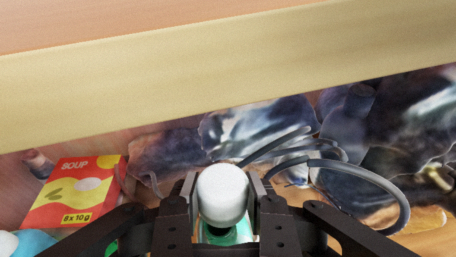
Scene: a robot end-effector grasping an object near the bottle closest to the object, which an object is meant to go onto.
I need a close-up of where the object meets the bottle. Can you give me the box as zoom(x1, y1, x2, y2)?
zoom(180, 157, 280, 257)
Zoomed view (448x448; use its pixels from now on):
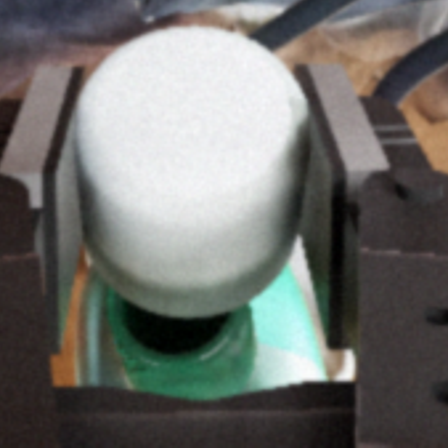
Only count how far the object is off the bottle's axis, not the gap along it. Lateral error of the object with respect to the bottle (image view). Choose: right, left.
Right
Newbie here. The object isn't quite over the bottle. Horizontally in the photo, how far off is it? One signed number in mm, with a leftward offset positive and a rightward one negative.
-4.8 mm
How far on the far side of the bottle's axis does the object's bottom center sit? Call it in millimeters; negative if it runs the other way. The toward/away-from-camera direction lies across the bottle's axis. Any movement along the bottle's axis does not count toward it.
0.9
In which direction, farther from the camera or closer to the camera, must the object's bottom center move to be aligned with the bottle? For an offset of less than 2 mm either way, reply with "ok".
ok
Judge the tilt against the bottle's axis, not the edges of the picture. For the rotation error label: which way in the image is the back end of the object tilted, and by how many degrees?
Right, 7°
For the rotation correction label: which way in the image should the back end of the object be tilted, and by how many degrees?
Left, 7°
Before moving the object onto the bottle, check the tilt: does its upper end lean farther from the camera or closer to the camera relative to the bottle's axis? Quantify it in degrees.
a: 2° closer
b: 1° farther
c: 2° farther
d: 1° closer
c
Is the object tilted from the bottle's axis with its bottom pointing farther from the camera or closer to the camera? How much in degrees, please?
Closer, 2°
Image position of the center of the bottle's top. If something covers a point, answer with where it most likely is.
(176, 294)
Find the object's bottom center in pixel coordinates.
(190, 211)
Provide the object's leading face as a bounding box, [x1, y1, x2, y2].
[80, 120, 299, 317]
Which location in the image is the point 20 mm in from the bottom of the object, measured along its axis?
(192, 127)
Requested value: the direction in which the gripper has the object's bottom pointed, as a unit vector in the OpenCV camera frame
[-0.03, 0.75, 0.66]
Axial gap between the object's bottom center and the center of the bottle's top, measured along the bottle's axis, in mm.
22.9 mm
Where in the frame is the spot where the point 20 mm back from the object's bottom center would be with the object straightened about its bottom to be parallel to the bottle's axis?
(175, 136)
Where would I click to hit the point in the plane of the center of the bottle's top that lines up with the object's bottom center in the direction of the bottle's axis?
(204, 281)
